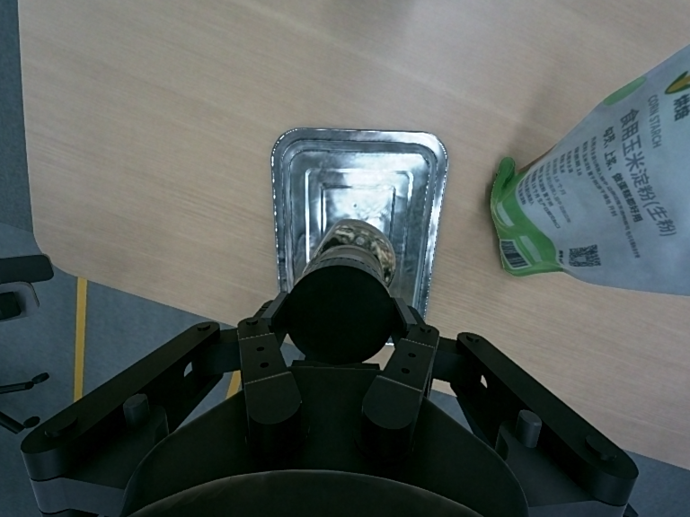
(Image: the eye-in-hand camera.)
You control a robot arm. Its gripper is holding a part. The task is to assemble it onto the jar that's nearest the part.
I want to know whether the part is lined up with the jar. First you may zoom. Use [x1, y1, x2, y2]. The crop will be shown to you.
[270, 210, 430, 370]
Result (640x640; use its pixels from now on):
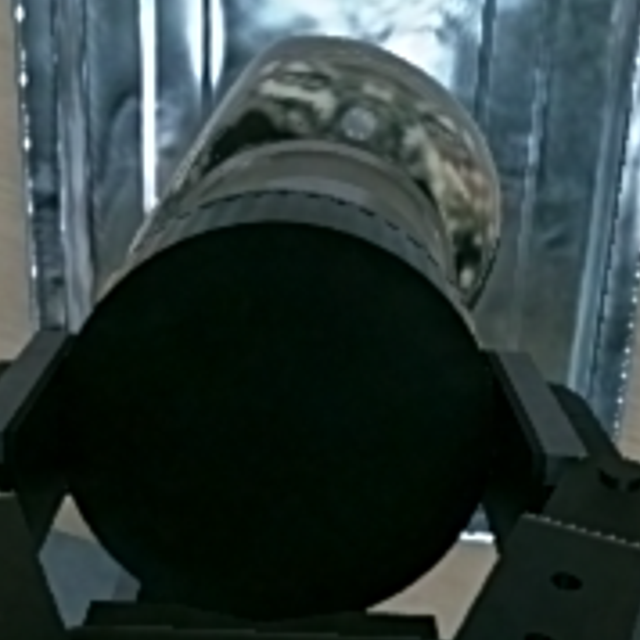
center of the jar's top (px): (304, 312)
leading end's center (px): (280, 379)
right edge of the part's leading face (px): (477, 392)
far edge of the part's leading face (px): (269, 554)
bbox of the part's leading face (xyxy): [85, 188, 478, 554]
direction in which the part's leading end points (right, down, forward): [0.01, -0.22, 0.97]
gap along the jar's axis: 34 mm
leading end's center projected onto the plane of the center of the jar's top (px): (288, 295)
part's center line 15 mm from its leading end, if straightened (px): (276, 429)
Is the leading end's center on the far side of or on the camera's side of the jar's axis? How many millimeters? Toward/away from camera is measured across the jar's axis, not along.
camera's side, 3 mm
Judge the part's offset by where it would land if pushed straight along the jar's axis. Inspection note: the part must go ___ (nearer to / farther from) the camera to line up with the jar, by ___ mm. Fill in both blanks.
Farther from, 3 mm
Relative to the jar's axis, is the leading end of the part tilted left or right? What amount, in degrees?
left, 0.6 degrees
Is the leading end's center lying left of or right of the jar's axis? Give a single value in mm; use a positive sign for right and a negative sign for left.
-3
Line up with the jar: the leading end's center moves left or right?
right
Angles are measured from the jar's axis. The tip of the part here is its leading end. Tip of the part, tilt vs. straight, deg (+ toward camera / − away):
-4.8°
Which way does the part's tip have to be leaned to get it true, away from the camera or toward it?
Toward
